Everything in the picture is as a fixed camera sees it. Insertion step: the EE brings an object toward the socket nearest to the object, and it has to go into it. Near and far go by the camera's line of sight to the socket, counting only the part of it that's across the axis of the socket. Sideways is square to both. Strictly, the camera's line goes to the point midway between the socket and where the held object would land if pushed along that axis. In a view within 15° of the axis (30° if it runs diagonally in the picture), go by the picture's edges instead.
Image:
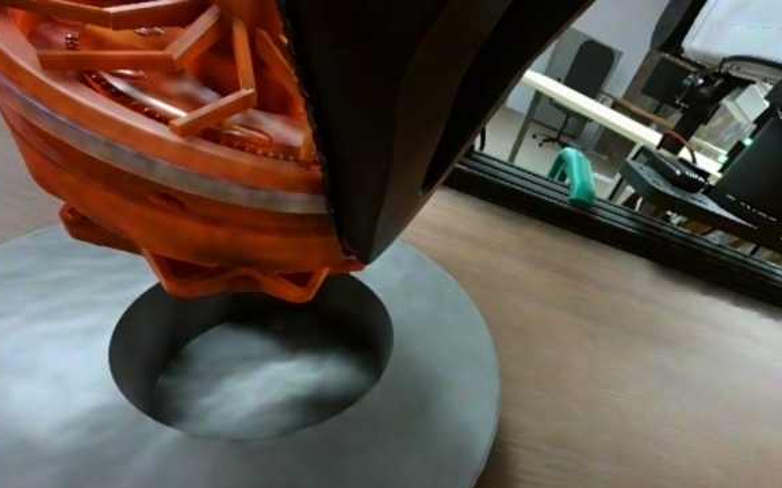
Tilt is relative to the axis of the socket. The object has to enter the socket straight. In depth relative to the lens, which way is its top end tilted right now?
Toward the lens

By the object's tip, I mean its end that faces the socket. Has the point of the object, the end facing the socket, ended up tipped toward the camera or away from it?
Away from it

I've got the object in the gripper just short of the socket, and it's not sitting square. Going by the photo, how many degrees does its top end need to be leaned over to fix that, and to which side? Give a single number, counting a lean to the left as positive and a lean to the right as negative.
6°

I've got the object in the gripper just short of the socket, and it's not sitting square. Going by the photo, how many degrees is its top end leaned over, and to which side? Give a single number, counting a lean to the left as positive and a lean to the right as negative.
-6°

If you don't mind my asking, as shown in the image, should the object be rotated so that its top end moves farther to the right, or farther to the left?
Its top end should move 6° farther to the left.

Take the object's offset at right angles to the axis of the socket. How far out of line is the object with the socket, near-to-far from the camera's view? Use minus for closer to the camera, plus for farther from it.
+13.0 mm

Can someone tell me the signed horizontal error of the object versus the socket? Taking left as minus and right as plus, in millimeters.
-2.5 mm
